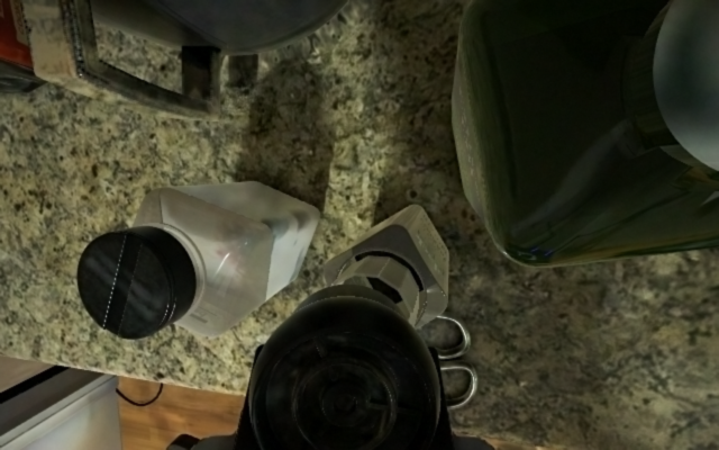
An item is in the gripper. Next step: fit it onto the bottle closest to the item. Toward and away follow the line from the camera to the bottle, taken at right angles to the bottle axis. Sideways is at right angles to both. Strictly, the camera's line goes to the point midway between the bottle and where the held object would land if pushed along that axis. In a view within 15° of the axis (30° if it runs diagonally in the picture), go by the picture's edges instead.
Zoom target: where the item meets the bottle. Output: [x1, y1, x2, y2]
[200, 190, 460, 450]
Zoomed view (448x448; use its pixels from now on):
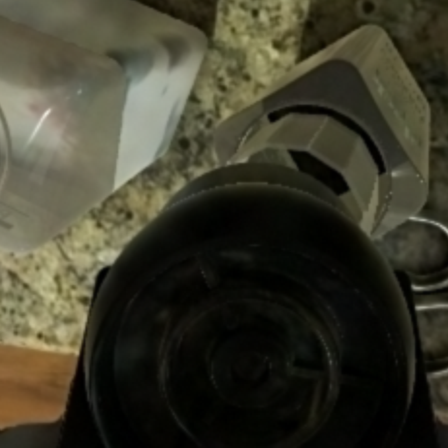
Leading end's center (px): (255, 272)
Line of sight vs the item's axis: 25°
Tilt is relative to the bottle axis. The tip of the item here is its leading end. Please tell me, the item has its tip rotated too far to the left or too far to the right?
Too far to the left.
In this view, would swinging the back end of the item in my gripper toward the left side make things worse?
No
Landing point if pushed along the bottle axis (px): (283, 222)
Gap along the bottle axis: 26.6 mm
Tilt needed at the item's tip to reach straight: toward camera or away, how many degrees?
Toward, 8°
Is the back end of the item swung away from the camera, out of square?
No
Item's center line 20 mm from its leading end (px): (252, 321)
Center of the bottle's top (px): (285, 222)
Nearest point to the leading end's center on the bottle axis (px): (257, 272)
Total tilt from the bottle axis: 14°
